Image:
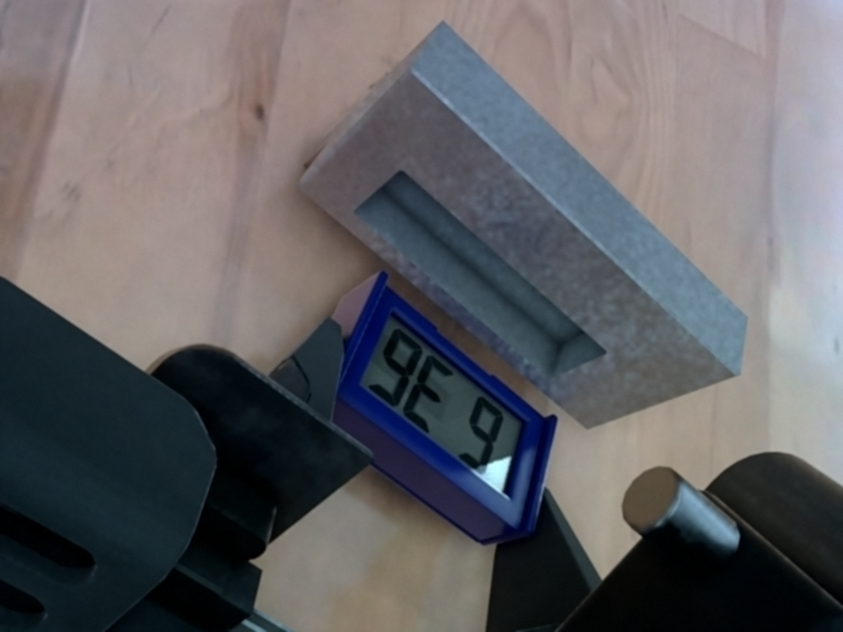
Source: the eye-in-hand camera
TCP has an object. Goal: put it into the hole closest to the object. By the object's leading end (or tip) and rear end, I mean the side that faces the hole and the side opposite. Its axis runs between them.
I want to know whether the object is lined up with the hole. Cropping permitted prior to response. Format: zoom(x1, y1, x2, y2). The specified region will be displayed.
zoom(200, 60, 640, 500)
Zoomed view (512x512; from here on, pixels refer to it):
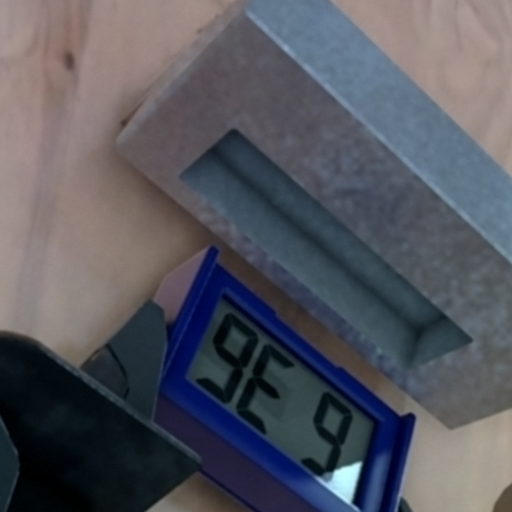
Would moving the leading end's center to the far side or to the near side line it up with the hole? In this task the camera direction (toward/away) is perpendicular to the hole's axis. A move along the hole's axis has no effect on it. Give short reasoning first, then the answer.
Leading end at (294, 347), hole at (327, 259)
Gap along the axis ≈ 3.2 mm
Pushed straight in, it lands at (299, 336)
Its miss has a component of 80.8 px to the far side
Scale that way ≈ 3.13 px/mm
Offset = 80.8 / 3.13 = 25.8 mm
Answer: Near side
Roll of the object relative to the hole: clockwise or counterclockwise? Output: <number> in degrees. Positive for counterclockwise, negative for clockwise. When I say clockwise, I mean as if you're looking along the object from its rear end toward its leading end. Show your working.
Across its leading end, its midline runs from (188, 258) to (390, 426)
Matched to the hole, that would run from (183, 262) to (396, 424)
So it's rolled about 3° clockwise
Answer: -3
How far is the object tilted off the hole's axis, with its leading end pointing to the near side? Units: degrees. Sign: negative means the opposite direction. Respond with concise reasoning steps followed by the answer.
If it were straight, the object would be seen about 53° from end-on
It's seen about 52° from end-on
Its rear end leans 53 - 52 = 1° to the near side, so its leading end points to the far side
Answer: -1
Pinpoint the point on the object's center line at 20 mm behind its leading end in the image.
(269, 421)
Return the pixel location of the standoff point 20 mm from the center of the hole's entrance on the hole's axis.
(295, 334)
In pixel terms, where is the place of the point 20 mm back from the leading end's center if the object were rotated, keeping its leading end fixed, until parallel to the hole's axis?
(263, 420)
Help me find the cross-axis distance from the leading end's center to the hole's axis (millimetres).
25.9
